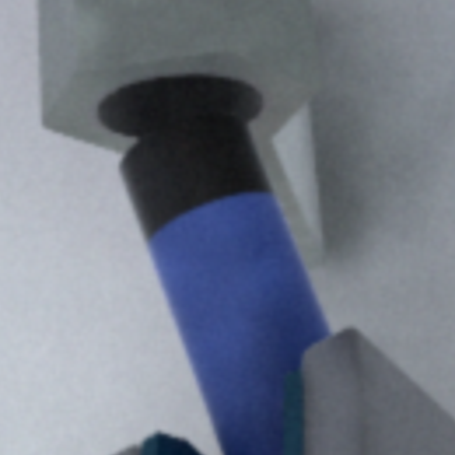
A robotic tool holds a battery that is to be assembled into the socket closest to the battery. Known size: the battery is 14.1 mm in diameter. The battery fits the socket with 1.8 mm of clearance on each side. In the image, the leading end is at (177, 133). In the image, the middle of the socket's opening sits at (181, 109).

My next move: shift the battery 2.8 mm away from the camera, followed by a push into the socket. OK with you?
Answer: Not yet. Tilt the battery's back end 15.7 deg left, pivoting on its leading end. Then make that move, and slide it straight in.
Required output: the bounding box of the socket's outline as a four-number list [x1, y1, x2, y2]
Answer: [96, 74, 264, 140]
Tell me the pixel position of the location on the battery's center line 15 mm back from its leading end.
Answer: (227, 262)
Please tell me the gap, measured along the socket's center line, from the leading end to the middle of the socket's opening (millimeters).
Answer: 3.8
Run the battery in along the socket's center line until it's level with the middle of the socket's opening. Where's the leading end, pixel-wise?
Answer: (175, 99)
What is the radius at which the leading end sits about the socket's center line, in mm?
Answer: 2.8
